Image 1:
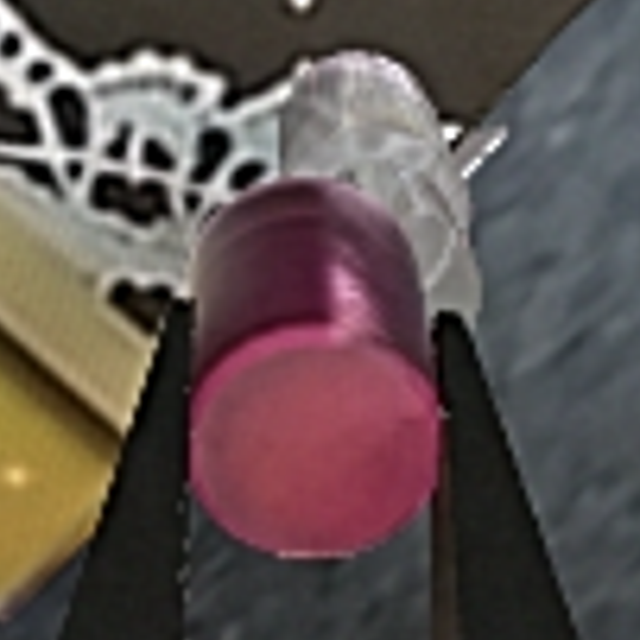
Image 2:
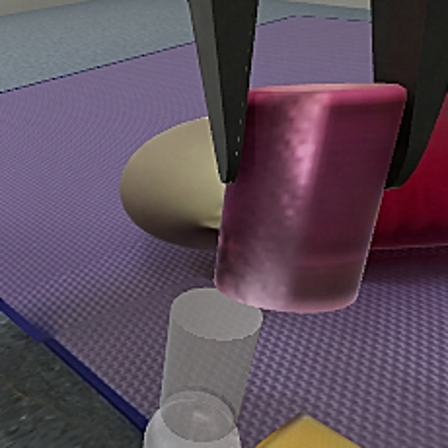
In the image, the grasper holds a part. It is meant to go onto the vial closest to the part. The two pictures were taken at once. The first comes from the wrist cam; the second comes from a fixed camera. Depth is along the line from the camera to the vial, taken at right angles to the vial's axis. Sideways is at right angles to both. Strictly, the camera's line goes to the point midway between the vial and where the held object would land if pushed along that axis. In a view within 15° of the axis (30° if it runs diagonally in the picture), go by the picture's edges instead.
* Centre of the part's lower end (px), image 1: (302, 283)
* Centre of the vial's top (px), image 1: (396, 290)
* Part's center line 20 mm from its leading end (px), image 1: (313, 421)
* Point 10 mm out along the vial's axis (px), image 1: (406, 322)
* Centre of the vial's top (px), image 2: (215, 312)
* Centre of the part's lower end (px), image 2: (281, 286)
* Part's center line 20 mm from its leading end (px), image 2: (312, 121)
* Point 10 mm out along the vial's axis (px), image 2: (226, 251)
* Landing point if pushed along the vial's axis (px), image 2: (271, 324)
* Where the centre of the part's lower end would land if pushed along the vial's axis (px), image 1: (300, 264)
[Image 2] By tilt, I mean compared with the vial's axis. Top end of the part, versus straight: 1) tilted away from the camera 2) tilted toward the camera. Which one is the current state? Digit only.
1
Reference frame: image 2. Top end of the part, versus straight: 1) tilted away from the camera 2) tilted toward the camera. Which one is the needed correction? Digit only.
2
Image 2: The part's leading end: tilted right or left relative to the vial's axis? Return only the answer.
Right
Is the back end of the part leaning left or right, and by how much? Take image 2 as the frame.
Left, 3.4°
